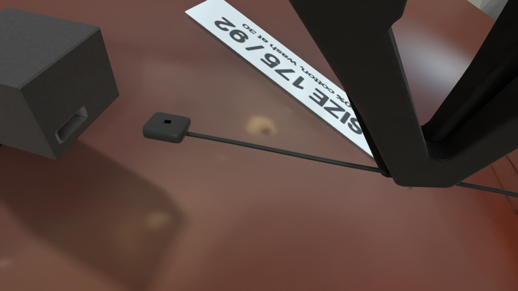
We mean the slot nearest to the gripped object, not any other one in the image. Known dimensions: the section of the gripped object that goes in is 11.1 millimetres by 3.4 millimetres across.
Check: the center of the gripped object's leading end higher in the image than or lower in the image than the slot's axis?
higher
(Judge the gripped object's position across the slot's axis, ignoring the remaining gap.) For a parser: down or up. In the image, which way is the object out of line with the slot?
up
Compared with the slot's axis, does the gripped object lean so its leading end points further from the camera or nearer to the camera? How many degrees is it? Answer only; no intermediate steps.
7 degrees nearer
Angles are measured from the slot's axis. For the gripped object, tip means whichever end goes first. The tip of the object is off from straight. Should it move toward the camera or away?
away
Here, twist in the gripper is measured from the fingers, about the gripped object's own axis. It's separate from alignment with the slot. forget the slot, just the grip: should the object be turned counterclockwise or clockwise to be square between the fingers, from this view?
counterclockwise
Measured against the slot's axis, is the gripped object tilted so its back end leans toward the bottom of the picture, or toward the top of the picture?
up
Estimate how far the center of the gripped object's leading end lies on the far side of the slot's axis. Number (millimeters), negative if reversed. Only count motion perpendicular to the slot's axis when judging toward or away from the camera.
-8
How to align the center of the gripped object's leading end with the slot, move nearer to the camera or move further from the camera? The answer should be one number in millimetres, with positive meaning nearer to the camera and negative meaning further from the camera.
-8
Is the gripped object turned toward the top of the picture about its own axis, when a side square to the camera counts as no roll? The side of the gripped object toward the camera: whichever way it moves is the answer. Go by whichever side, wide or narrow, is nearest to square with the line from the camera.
no
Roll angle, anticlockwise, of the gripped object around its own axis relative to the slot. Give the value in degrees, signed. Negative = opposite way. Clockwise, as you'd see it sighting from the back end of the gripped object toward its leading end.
-15
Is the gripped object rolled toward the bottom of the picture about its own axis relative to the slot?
no
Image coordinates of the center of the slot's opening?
[72, 124]
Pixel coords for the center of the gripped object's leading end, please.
[148, 123]
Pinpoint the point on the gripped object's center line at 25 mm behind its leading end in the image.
[236, 140]
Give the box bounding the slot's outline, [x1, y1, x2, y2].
[56, 107, 86, 142]
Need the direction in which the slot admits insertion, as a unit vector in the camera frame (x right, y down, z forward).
[-0.95, -0.24, 0.18]
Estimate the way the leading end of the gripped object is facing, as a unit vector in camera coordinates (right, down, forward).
[-0.98, -0.19, 0.05]
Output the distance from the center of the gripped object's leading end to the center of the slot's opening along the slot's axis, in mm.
28
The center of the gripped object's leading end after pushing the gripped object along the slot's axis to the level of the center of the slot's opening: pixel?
[60, 100]
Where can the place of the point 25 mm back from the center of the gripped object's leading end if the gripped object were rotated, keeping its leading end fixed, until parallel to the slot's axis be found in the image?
[232, 145]
